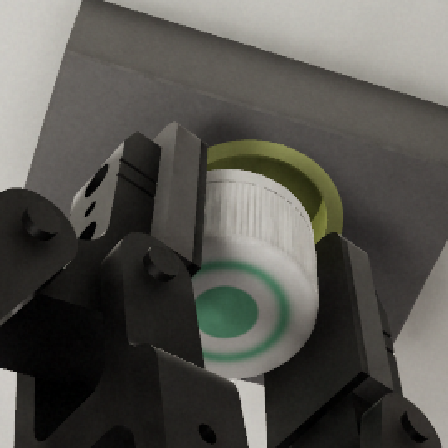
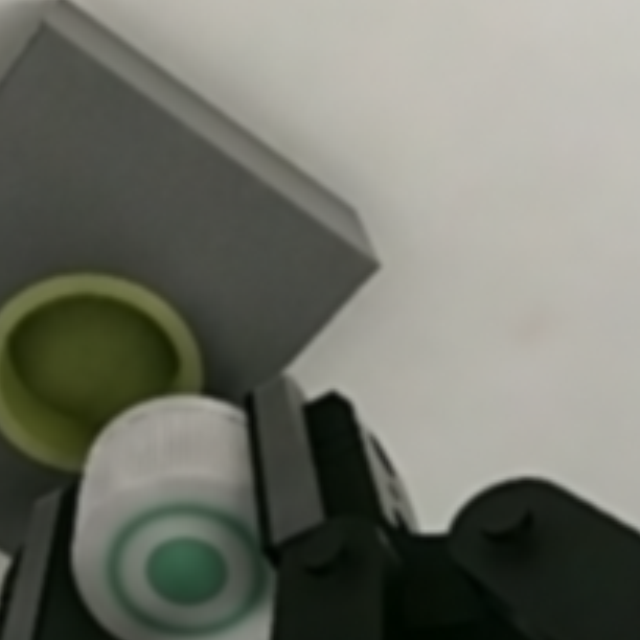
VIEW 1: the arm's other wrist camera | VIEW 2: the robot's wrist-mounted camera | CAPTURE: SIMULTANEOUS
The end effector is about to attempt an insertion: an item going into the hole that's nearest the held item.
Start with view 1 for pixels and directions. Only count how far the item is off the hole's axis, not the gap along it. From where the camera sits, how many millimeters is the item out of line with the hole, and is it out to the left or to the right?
3.9 mm, to the left
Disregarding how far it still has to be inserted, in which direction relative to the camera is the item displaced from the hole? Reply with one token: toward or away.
toward
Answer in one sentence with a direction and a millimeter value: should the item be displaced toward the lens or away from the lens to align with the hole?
It should be displaced 16.1 mm away from the lens.
